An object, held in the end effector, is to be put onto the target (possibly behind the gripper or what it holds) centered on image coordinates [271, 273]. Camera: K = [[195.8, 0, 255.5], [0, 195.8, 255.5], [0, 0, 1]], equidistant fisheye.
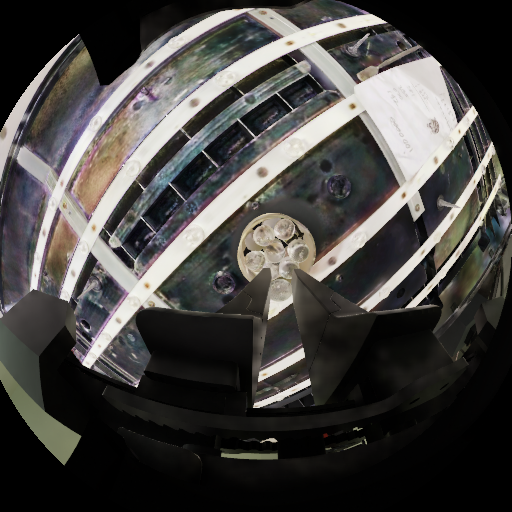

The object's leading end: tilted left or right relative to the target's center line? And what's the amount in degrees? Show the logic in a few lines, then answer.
Leading end at (279, 289)
10 mm back along its center line: (281, 299)
If it were straight, that would be at (282, 298)
The difference has a component of 1.5 px left
At about 1.78 px/mm, that's 1.5 / 1.78 = 0.8 mm
Its back end leans asin(0.8 / 10) = 5° that way, so its leading end points right
So: Right, 5°
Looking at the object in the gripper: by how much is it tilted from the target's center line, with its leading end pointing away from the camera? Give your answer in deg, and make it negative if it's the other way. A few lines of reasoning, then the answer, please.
Leading end at (279, 289)
10 mm back along its center line: (281, 299)
If it were straight, that would be at (282, 298)
The difference has a component of 0.5 px away from the camera
At about 1.45 px/mm, that's 0.5 / 1.45 = 0.3 mm
Its back end leans asin(0.3 / 10) = 2° that way, so its leading end points toward the camera
So: -2
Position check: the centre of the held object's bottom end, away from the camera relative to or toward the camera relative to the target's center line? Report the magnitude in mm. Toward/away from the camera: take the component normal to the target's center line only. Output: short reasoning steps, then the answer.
Leading end at (279, 289), target at (271, 273)
Gap along the axis ≈ 31.3 mm
Pushed straight on, it lands at (272, 268)
Its miss has a component of 3.9 px toward the camera
Scale that way ≈ 1.19 px/mm
Offset = 3.9 / 1.19 = 3.3 mm
So: Toward, 3.3 mm
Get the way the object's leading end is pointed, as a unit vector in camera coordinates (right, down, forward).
[0.02, -0.41, 0.91]
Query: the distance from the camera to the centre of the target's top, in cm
14.8 cm
